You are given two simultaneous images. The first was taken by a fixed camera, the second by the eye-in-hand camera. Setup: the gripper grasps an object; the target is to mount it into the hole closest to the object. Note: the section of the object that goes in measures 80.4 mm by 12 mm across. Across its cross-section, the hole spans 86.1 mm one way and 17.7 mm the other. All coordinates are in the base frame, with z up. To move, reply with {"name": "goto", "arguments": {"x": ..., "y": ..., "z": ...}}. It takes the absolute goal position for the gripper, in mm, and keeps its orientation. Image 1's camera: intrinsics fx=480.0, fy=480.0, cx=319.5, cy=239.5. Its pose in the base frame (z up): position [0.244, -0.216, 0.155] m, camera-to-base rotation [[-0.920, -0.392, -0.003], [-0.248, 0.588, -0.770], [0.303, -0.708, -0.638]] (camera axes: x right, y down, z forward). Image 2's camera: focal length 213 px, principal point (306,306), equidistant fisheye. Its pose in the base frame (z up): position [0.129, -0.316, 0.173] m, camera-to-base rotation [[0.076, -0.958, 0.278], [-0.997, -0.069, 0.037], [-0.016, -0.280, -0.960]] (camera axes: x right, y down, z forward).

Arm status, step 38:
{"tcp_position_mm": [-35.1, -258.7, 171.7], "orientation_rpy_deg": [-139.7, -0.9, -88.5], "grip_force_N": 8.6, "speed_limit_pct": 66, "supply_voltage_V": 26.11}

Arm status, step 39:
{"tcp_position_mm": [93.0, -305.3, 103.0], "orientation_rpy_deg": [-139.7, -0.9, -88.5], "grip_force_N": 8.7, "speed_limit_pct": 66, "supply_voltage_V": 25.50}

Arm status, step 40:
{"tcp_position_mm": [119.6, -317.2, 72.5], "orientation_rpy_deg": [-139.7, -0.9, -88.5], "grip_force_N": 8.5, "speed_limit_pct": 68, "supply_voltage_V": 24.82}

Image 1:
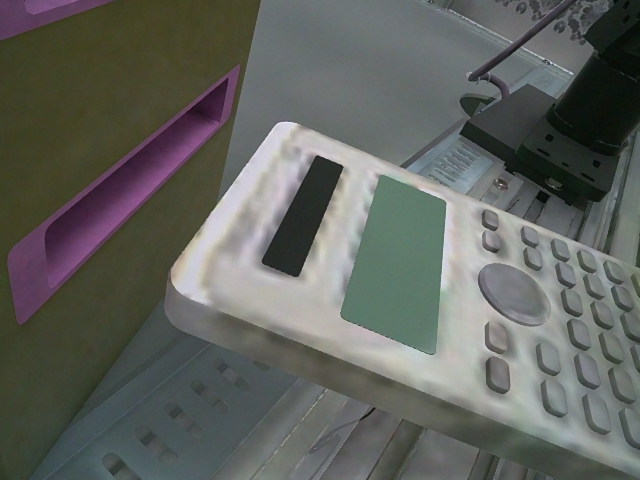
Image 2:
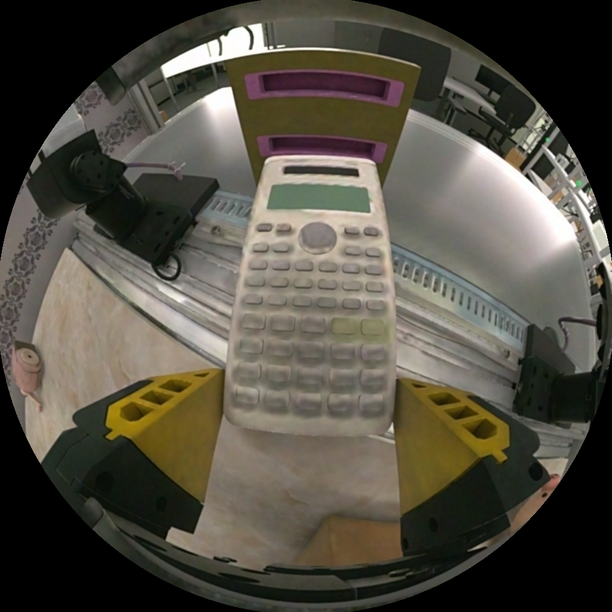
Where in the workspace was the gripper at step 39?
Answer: [93.0, -305.3, 103.0]

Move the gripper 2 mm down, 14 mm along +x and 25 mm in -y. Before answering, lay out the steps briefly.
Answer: Now at [119.6, -317.2, 72.5]
Move by [14.0, -25.0, -2.0]
x: 119.6 + 14.0 = 133.6
y: -317.2 - 25.0 = -342.2
z: 72.5 - 2.0 = 70.5
Answer: {"name": "goto", "arguments": {"x": 133.6, "y": -342.2, "z": 70.5}}

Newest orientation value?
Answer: [-139.7, -0.9, -88.5]

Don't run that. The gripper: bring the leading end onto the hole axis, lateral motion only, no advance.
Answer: {"name": "goto", "arguments": {"x": 119.6, "y": -317.5, "z": 74.1}}
